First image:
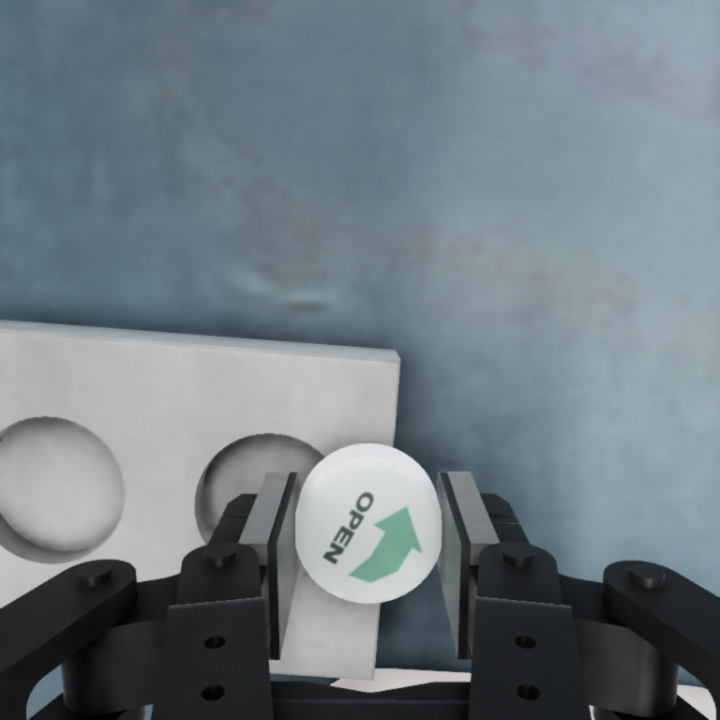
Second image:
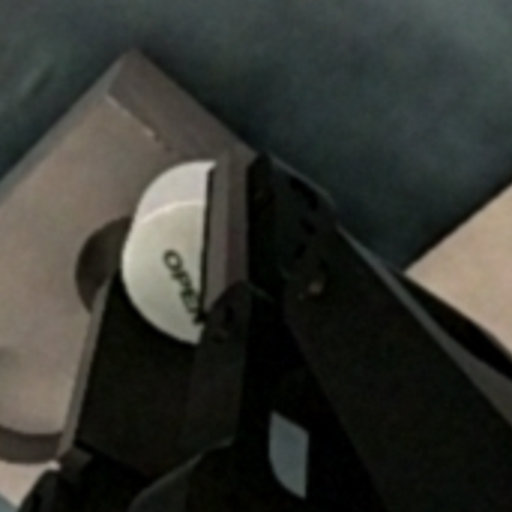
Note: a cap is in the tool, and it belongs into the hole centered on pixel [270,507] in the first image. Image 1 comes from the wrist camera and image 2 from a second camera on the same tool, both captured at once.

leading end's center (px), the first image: (368, 512)
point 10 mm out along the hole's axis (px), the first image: (264, 521)
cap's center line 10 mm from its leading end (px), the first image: (368, 526)
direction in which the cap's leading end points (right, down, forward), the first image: [0.01, -0.09, 1.00]
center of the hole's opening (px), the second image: (153, 283)
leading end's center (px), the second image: (213, 230)
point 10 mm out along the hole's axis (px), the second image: (144, 318)
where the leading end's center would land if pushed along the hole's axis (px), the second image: (215, 215)
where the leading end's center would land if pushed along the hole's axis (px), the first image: (367, 505)

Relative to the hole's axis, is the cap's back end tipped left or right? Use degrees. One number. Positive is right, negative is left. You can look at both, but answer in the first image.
-1

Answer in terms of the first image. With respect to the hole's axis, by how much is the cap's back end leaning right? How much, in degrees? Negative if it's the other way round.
-1

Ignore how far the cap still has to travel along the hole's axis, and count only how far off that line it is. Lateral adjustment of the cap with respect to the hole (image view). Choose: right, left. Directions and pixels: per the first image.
Left

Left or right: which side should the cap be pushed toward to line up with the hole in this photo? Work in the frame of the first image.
left

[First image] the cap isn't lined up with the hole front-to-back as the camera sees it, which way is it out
forward, toward the camera

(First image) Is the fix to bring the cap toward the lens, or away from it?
Away from the lens, 4 mm.

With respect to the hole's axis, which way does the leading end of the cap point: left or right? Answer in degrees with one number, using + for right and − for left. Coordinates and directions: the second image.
1
